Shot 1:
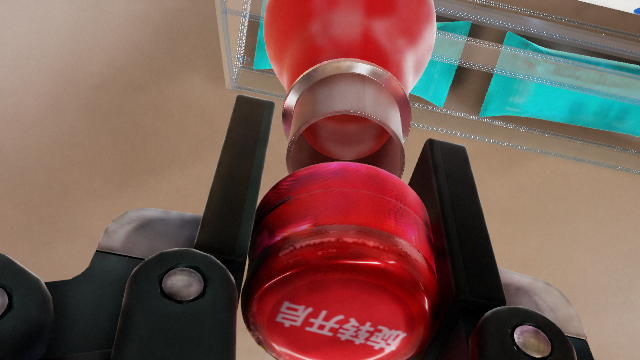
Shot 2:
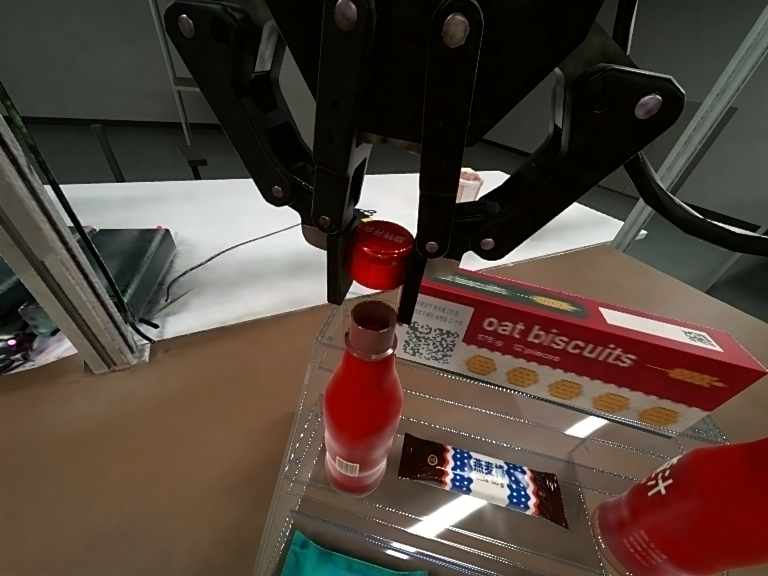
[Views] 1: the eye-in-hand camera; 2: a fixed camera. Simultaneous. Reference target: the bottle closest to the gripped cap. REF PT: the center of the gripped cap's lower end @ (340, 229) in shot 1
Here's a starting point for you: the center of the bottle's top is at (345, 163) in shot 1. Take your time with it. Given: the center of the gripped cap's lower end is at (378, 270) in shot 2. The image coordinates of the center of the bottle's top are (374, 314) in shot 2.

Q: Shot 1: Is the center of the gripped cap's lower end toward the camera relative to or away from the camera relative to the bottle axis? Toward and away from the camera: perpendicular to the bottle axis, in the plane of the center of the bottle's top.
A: Toward
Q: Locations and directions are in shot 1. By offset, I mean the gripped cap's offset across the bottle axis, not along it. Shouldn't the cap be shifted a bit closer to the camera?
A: No
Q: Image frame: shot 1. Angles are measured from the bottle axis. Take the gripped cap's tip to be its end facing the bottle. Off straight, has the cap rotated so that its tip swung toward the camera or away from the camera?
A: Toward the camera
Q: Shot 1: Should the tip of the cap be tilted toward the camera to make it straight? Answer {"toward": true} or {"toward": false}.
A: {"toward": false}
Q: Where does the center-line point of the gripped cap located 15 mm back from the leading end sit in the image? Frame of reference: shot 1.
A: (341, 302)
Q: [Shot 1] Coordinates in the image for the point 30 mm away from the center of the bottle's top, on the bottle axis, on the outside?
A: (342, 266)
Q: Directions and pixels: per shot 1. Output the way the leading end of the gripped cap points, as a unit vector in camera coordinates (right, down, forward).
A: [0.03, -0.63, 0.78]
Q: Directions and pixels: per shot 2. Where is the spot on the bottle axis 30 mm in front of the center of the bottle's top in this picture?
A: (380, 264)
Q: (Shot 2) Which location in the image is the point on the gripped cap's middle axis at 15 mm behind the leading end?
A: (382, 242)
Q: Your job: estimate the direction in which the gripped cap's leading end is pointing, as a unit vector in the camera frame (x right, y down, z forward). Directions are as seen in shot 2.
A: [-0.13, 0.74, 0.66]
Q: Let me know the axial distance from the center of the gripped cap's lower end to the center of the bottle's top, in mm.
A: 24.7 mm
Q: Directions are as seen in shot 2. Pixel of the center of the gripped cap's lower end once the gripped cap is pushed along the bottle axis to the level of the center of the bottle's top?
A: (373, 310)
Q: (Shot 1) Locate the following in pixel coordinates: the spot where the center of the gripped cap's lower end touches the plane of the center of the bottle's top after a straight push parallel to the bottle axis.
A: (343, 149)
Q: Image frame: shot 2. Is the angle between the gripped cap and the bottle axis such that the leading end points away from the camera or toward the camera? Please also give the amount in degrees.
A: Away, 5 degrees
